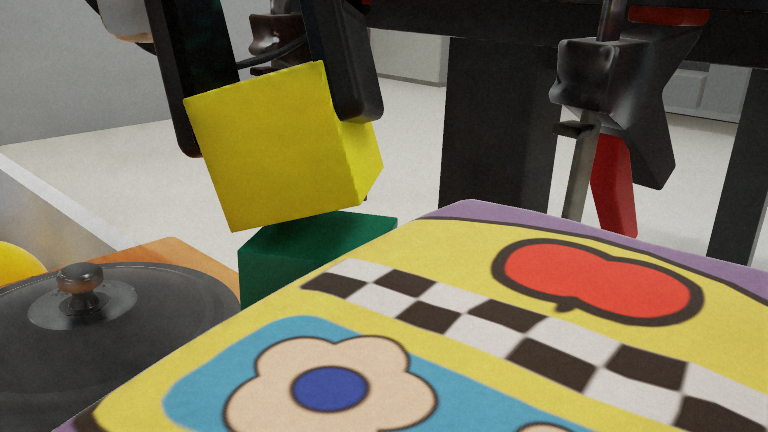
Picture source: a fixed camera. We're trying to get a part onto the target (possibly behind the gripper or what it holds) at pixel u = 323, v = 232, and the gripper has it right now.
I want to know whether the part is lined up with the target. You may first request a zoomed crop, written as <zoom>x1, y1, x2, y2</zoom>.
<zoom>110, 0, 410, 300</zoom>
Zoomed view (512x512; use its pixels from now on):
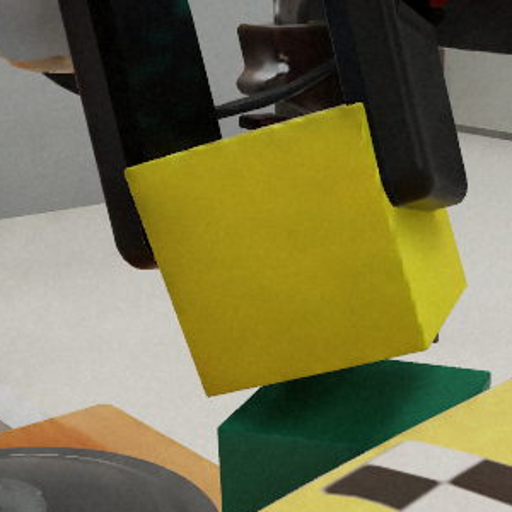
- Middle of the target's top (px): (364, 396)
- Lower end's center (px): (347, 337)
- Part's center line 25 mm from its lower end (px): (287, 151)
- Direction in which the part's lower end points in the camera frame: [0.26, 0.92, 0.29]
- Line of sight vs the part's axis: 77°
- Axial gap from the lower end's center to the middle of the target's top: 8.0 mm
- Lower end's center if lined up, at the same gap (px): (364, 340)
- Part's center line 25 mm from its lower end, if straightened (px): (345, 146)
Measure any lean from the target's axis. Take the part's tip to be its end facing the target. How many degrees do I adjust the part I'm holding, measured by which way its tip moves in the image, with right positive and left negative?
-17°
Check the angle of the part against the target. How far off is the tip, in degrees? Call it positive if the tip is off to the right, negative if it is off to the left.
+17°
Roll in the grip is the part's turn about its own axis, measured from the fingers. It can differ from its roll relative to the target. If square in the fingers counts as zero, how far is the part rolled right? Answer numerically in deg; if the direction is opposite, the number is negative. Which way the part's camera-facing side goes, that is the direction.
+1
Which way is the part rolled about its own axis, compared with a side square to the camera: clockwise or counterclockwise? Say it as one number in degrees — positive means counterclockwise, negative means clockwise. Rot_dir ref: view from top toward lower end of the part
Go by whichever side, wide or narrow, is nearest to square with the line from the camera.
-20
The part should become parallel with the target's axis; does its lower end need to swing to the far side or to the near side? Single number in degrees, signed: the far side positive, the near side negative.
+6
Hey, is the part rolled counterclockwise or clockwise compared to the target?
Counterclockwise
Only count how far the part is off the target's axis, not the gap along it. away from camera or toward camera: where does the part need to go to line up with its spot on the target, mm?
toward camera, 1.1 mm
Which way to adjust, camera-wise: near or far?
Near.
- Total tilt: 18°
